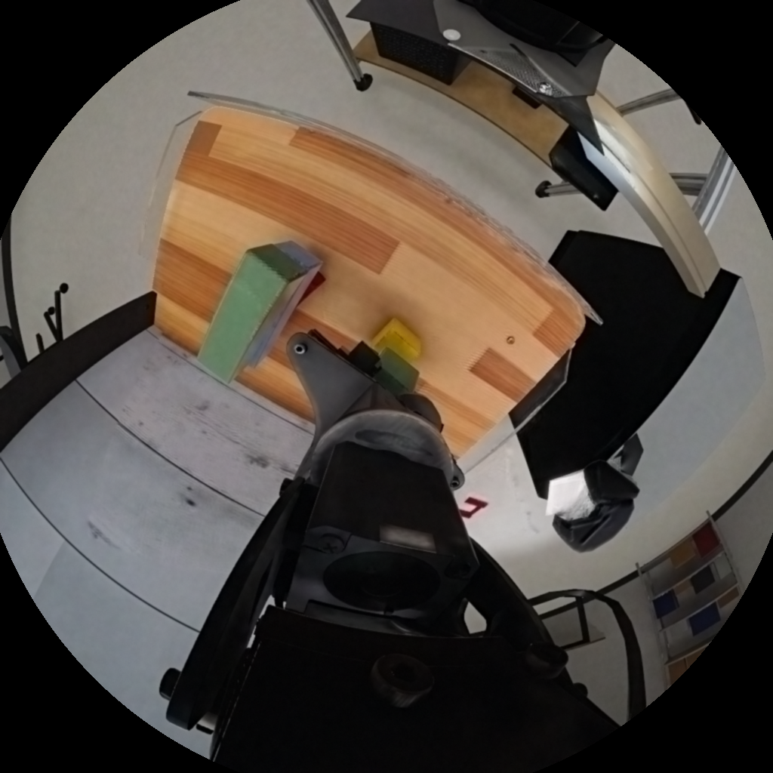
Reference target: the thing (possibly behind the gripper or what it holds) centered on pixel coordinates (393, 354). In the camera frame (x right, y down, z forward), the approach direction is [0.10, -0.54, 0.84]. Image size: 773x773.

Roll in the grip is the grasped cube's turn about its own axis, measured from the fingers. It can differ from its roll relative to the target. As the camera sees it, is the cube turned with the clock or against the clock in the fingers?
against

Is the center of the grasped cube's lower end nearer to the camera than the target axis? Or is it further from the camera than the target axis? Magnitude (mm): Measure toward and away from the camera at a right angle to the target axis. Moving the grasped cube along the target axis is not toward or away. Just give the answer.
0 mm

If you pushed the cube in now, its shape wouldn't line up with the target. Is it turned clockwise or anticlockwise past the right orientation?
It's turned anticlockwise past it.

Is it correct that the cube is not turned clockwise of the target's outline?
Yes

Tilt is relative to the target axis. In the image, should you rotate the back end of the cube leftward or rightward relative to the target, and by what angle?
Rightward, 8.8°

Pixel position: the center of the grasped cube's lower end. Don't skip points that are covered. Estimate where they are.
x=390, y=373

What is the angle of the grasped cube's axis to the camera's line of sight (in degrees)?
30.2°

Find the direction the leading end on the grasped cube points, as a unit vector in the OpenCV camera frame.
[0.24, -0.49, 0.84]

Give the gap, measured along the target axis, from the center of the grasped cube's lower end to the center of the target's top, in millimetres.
29 mm

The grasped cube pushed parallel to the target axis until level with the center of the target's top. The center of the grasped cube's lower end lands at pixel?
x=393, y=353

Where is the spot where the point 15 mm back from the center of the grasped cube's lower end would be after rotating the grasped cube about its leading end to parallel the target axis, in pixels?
x=388, y=385
